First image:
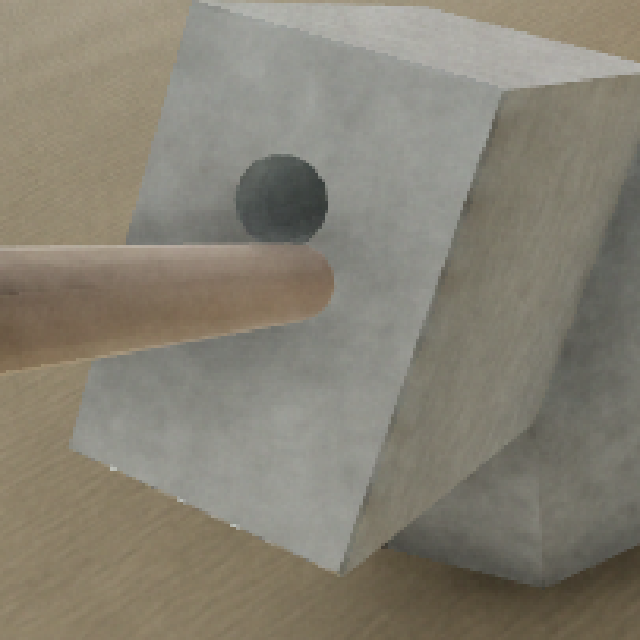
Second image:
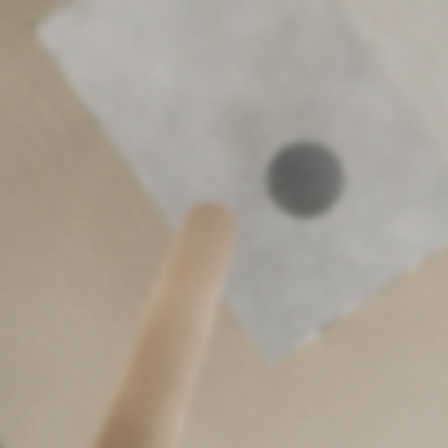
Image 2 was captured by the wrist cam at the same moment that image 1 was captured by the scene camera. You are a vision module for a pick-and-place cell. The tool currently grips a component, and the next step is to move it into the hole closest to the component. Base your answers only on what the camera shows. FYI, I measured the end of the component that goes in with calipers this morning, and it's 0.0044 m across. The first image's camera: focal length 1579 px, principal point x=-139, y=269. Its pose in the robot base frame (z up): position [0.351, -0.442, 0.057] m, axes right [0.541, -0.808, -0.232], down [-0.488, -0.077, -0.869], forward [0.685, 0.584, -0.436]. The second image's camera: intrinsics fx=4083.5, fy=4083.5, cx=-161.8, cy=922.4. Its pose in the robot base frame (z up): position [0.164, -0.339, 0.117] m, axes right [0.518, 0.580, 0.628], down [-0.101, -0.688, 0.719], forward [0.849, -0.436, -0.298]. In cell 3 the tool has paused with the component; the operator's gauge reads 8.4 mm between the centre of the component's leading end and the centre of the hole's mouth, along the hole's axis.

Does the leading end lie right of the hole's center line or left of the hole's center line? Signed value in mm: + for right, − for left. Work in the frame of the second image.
-5

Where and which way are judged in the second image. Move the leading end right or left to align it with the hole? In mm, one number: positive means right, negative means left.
5

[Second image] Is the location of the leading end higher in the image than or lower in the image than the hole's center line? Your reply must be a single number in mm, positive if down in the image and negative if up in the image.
2

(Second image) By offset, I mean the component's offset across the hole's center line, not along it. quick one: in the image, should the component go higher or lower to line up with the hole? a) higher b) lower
a

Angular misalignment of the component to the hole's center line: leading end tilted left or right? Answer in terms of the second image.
Left

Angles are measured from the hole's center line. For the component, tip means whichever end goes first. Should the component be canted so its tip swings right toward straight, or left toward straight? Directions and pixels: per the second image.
Right

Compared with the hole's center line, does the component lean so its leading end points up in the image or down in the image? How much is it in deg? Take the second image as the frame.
Up, 5°

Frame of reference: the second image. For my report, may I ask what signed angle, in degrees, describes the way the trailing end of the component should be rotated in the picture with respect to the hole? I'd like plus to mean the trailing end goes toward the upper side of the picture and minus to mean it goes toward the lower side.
+5°
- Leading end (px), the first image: x=301, y=281
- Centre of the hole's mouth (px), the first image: x=280, y=201
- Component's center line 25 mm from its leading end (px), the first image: x=82, y=302
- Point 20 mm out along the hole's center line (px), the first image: x=118, y=239
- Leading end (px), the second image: x=210, y=225
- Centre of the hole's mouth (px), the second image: x=305, y=179
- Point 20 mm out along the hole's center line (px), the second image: x=261, y=241
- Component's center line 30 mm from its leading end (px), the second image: x=161, y=370
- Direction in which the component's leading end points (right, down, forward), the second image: [0.18, -0.45, 0.88]
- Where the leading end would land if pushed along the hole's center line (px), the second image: x=230, y=200
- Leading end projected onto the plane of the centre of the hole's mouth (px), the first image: x=357, y=261

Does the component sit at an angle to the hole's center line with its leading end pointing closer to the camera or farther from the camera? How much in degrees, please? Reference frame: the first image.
Farther, 4°

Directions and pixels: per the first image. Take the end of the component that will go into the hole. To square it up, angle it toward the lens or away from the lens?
Toward the lens

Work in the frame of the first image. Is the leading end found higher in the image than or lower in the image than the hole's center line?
Lower

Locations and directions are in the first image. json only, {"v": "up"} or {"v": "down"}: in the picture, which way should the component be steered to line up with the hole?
{"v": "up"}
